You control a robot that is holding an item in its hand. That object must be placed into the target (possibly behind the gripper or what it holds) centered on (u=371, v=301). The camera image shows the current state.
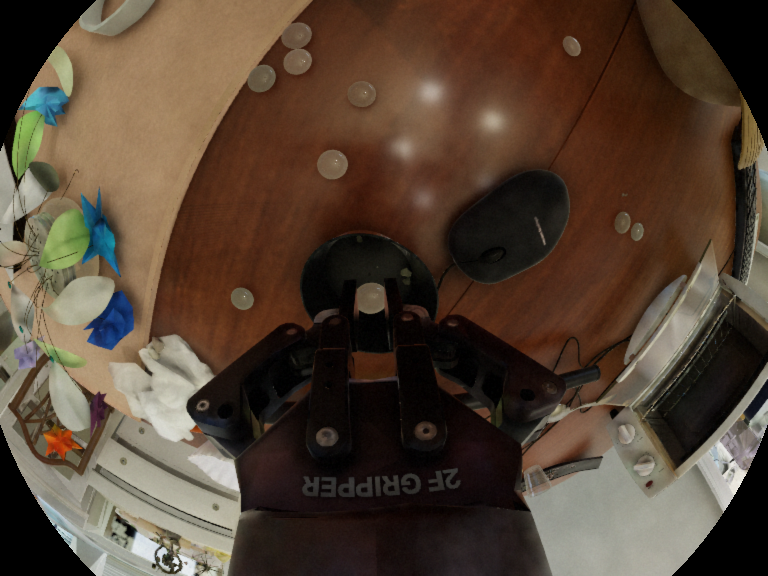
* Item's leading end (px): (370,294)
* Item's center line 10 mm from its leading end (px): (371,304)
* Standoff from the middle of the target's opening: 8.2 mm
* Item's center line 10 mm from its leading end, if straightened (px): (371,303)
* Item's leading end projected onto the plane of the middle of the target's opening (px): (370,287)

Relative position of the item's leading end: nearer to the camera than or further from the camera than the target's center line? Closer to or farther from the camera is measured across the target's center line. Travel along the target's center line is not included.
Nearer

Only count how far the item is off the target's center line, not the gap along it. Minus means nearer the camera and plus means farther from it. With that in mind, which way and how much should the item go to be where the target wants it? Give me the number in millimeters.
+10.0 mm
